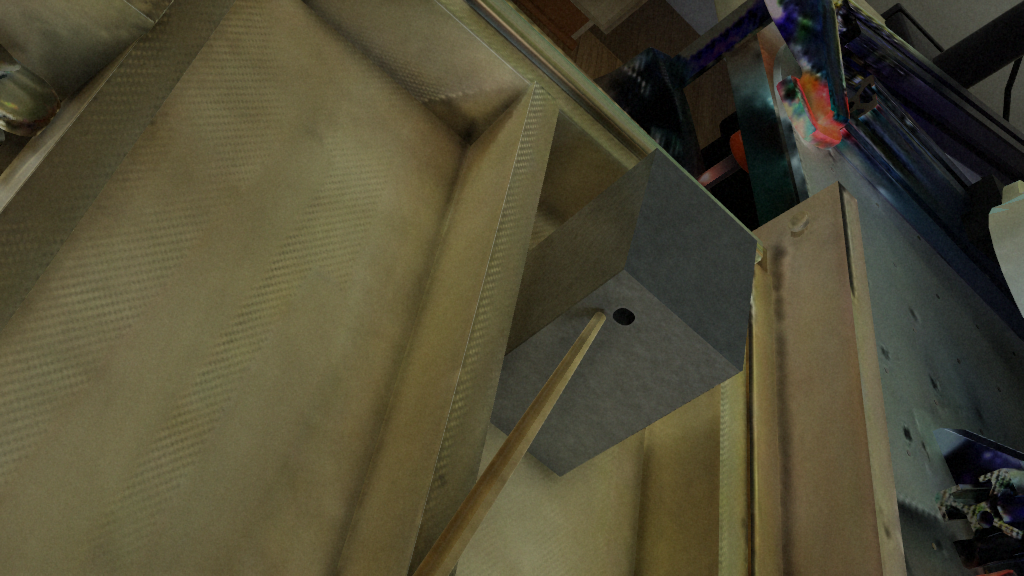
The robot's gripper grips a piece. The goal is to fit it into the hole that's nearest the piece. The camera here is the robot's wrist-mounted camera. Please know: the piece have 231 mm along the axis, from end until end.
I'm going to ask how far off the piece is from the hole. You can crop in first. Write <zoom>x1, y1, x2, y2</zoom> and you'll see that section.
<zoom>540, 270, 670, 400</zoom>
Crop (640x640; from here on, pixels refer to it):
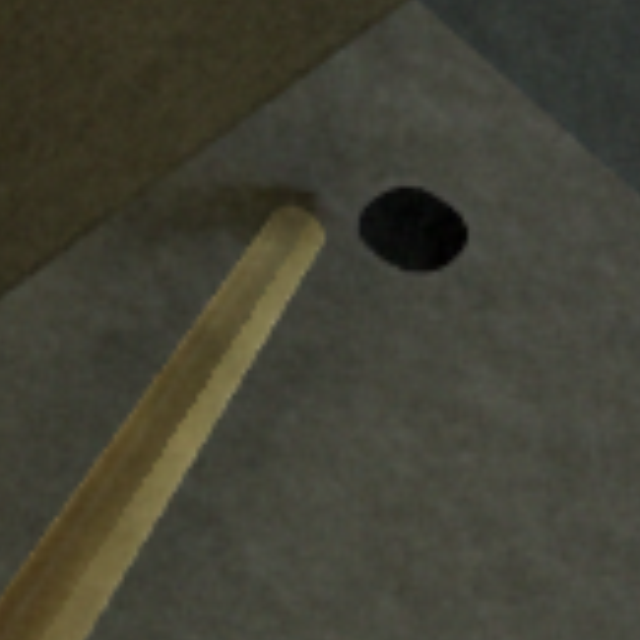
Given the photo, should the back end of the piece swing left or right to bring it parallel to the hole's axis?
Right
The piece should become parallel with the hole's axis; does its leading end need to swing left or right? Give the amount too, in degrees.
12.4° left
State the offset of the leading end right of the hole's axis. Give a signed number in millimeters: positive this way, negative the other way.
-5.5
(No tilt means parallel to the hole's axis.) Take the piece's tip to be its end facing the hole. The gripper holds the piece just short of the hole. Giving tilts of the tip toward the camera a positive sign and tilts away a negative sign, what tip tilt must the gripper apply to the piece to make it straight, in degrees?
-3.8°
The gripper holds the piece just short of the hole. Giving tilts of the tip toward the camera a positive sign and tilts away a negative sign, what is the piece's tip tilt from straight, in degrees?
+3.8°
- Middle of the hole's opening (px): (412, 230)
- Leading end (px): (297, 229)
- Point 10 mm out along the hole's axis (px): (378, 361)
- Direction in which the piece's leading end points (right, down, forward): [0.46, -0.59, 0.67]
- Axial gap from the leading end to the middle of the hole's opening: 1.5 mm
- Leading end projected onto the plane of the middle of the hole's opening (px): (303, 210)
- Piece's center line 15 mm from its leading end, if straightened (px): (240, 429)
